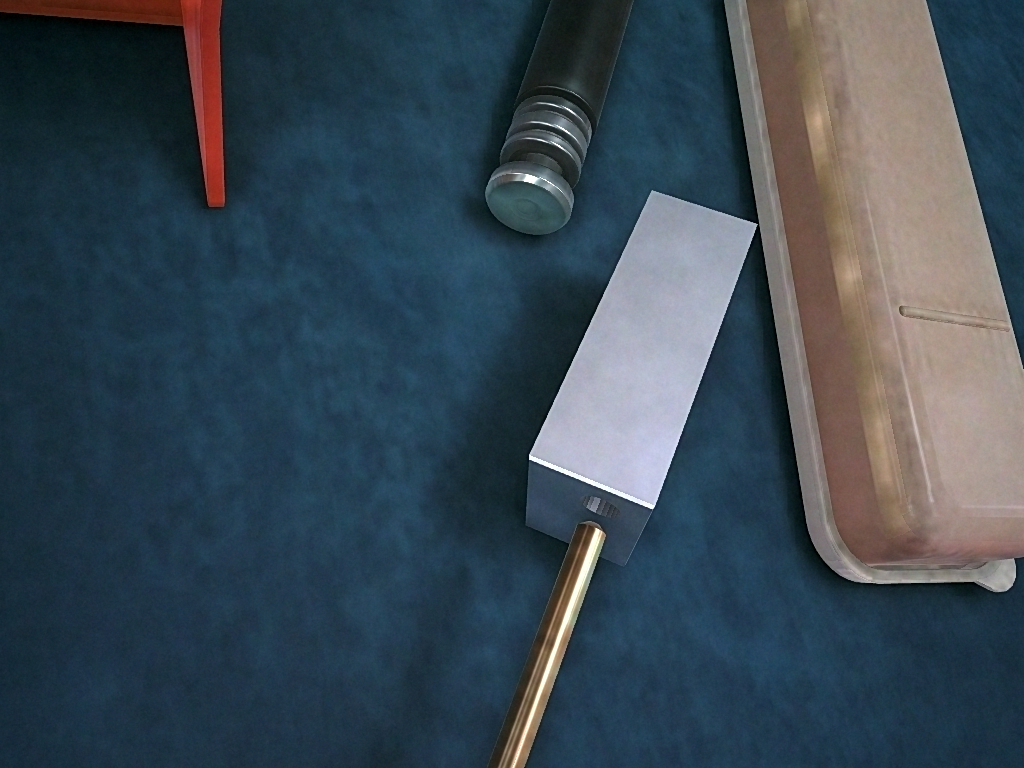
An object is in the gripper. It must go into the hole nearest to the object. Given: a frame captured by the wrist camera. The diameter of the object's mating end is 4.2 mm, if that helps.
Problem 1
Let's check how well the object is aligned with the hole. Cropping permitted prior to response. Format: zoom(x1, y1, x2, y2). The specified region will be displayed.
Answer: zoom(430, 420, 710, 700)
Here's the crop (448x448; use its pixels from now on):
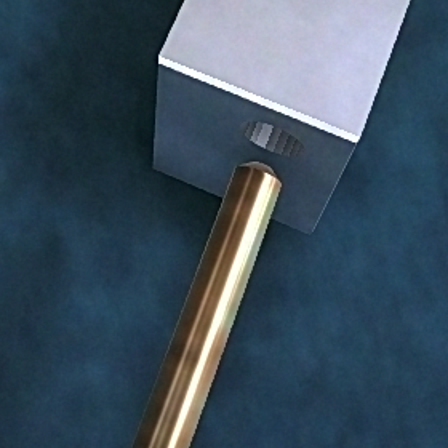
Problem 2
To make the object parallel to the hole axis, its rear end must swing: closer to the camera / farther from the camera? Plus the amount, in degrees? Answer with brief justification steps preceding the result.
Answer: Leading end at (262, 165)
20 mm back along its center line: (178, 395)
If it were straight, that would be at (172, 390)
The difference has a component of 2.3 px farther from the camera
At about 1.88 px/mm, that's 2.3 / 1.88 = 1.2 mm
Its rear end leans asin(1.2 / 20) = 3° that way, so its leading end points closer to the camera
So: closer, 3°
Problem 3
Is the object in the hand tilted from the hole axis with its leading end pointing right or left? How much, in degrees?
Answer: left, 2°
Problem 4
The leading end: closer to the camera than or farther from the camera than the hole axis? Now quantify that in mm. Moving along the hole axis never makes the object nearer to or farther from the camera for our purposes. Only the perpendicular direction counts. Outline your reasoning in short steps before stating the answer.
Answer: Leading end at (262, 165), hole at (272, 139)
Gap along the axis ≈ 3.9 mm
Pushed straight in, it lands at (277, 126)
Its miss has a component of 13.9 px closer to the camera
Scale that way ≈ 3.97 px/mm
Offset = 13.9 / 3.97 = 3.5 mm
So: closer, 3.5 mm
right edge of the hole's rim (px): (305, 152)
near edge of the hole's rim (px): (276, 127)
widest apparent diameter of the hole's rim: 70 px
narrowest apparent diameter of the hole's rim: 24 px
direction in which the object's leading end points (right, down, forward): [0.37, -0.84, 0.39]
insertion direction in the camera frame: [0.40, -0.80, 0.44]
